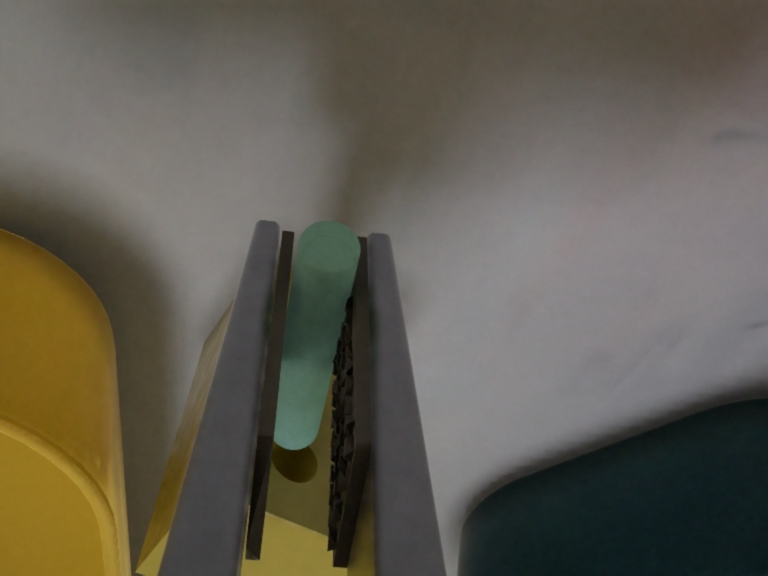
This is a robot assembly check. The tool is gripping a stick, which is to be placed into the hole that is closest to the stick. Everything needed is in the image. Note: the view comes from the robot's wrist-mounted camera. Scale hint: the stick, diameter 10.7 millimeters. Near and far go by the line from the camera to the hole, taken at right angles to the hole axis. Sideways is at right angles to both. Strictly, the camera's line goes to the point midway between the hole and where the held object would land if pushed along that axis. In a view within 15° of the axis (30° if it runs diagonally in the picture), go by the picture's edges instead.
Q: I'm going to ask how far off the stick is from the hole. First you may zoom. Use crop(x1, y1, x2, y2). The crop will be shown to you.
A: crop(190, 306, 460, 576)
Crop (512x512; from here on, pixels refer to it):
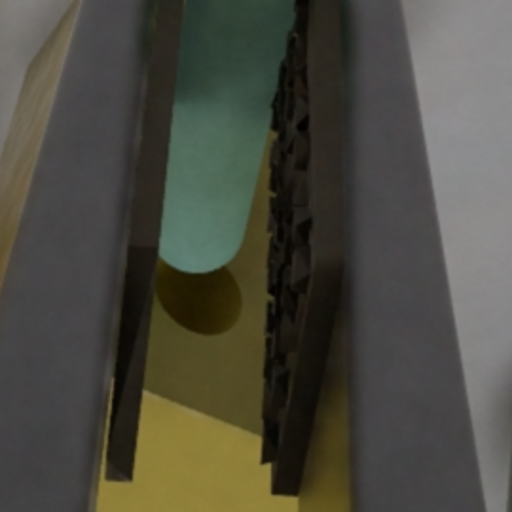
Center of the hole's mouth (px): (198, 291)
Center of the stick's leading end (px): (196, 229)
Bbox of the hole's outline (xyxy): [153, 248, 242, 335]
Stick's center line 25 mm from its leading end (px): (214, 139)
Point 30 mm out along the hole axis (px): (331, 143)
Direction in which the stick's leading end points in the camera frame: [-0.16, 0.49, 0.86]
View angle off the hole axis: 43°
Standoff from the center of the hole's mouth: 5.8 mm
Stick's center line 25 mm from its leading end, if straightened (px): (307, 101)
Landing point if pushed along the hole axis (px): (173, 256)
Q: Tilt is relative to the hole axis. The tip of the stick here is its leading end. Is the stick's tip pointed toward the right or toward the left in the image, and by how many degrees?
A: Toward the right, 10°
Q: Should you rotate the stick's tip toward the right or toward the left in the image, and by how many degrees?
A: Toward the left, 10°
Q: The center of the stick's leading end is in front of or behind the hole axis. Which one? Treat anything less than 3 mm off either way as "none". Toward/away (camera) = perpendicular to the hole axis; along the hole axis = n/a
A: none
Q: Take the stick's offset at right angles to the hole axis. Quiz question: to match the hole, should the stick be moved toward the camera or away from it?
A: Toward it
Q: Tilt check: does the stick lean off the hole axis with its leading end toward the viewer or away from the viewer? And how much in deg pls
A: 26° away
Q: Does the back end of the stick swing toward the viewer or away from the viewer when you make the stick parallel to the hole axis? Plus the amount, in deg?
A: 26° away
